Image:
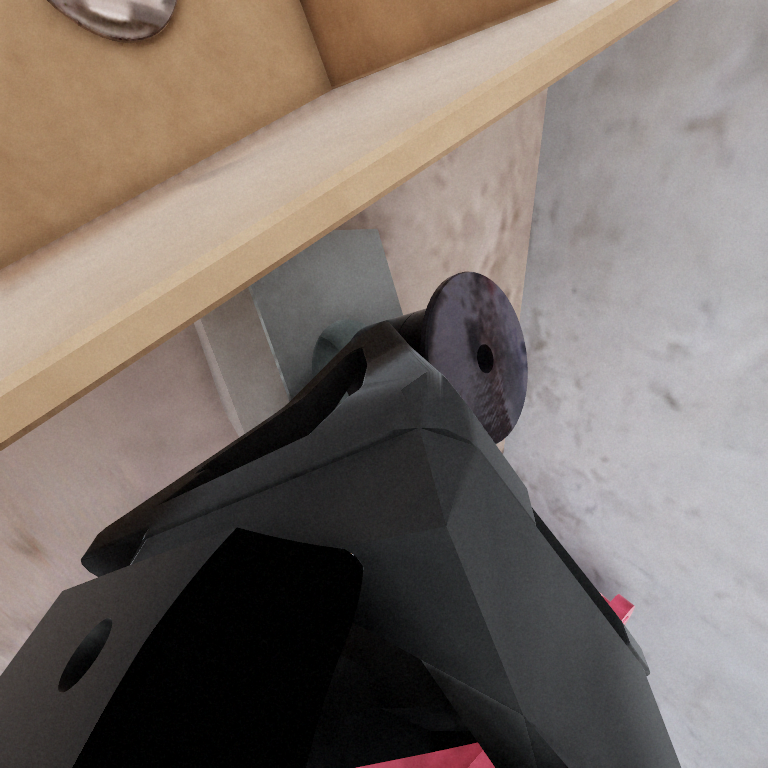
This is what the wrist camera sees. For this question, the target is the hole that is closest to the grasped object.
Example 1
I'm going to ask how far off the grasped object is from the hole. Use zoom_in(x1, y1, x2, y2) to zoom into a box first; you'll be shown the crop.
zoom_in(240, 200, 580, 540)
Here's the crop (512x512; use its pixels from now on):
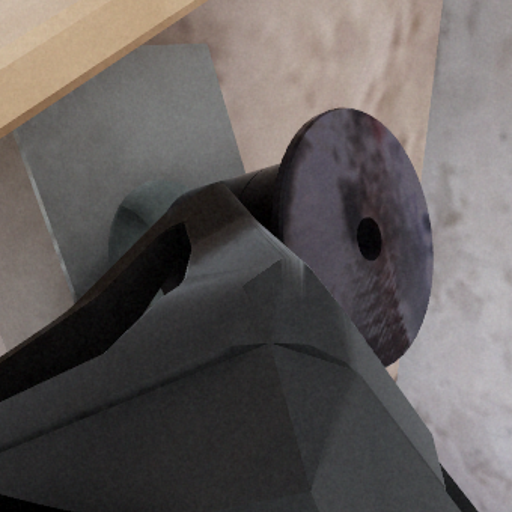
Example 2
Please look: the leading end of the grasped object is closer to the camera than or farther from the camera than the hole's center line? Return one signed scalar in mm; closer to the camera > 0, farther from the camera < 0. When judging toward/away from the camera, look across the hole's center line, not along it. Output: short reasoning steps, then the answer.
Leading end at (211, 260), hole at (174, 257)
Gap along the axis ≈ 6.7 mm
Pushed straight in, it lands at (193, 264)
Its miss has a component of 16.7 px farther from the camera
Scale that way ≈ 3.02 px/mm
Offset = 16.7 / 3.02 = 5.5 mm
Answer: -5.5
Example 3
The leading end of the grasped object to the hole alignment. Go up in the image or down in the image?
up
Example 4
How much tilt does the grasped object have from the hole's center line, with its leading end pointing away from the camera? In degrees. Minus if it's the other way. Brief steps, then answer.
Leading end at (211, 260)
30 mm back along its center line: (310, 247)
If it were straight, that would be at (315, 241)
The difference has a component of 5.6 px closer to the camera
At about 2.85 px/mm, that's 5.6 / 2.85 = 2.0 mm
Its tail end leans asin(2.0 / 30) = 4° that way, so its leading end points farther from the camera
Answer: +4
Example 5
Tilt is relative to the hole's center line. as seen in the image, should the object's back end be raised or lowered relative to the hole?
it should be raised.
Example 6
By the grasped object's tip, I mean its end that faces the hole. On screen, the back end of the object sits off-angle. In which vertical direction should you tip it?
Up
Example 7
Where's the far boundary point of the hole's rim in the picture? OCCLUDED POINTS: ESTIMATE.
(227, 247)
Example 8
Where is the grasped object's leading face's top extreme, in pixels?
(199, 188)
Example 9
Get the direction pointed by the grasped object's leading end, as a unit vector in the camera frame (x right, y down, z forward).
[-0.66, 0.07, 0.74]
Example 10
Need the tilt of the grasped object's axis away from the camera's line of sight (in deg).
42
